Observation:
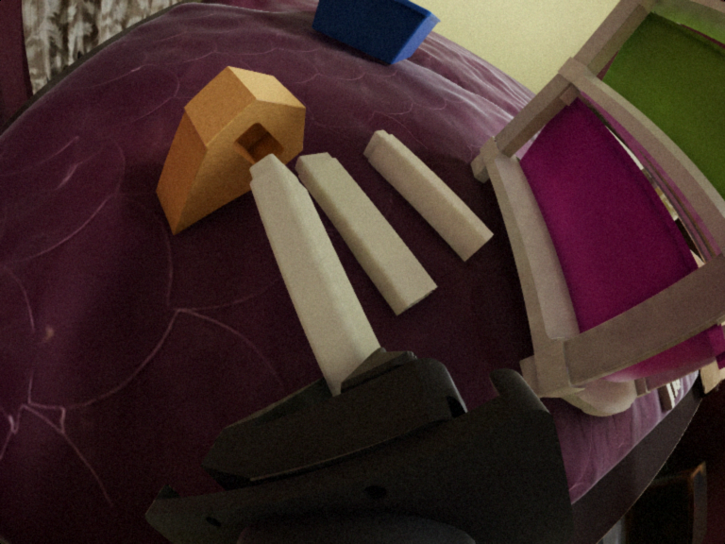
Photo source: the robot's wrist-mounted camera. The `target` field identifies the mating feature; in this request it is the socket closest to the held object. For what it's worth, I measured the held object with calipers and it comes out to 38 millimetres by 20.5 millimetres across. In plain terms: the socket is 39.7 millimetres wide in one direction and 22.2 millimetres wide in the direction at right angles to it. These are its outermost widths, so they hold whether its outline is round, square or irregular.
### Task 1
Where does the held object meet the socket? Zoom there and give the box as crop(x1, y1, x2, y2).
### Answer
crop(120, 40, 520, 440)
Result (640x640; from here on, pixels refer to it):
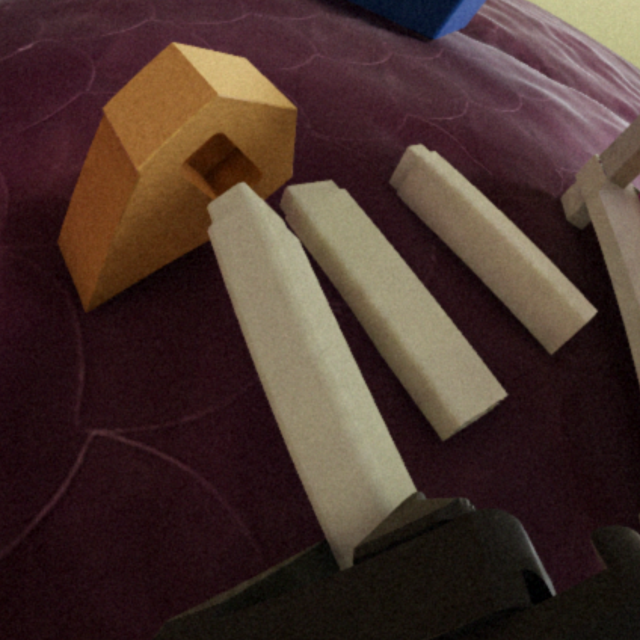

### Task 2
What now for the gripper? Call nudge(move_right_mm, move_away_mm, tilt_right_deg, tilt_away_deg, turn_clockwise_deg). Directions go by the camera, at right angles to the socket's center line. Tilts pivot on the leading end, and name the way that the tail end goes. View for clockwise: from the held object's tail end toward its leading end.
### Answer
nudge(2.1, 0.7, 11, 4, 0)

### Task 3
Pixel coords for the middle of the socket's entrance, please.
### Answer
[223, 172]

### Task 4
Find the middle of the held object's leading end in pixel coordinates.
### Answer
[247, 215]

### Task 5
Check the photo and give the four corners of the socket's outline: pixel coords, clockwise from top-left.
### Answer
[174, 170], [219, 129], [265, 175], [227, 210]

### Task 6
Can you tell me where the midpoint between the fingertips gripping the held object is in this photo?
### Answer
[393, 525]

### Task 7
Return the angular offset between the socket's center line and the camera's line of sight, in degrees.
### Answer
47.8

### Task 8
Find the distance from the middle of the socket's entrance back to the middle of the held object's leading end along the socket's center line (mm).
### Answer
25.4

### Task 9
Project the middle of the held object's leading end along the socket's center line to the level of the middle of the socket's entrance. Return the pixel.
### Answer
[218, 175]

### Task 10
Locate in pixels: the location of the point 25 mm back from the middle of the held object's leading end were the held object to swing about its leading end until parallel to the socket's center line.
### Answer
[281, 260]
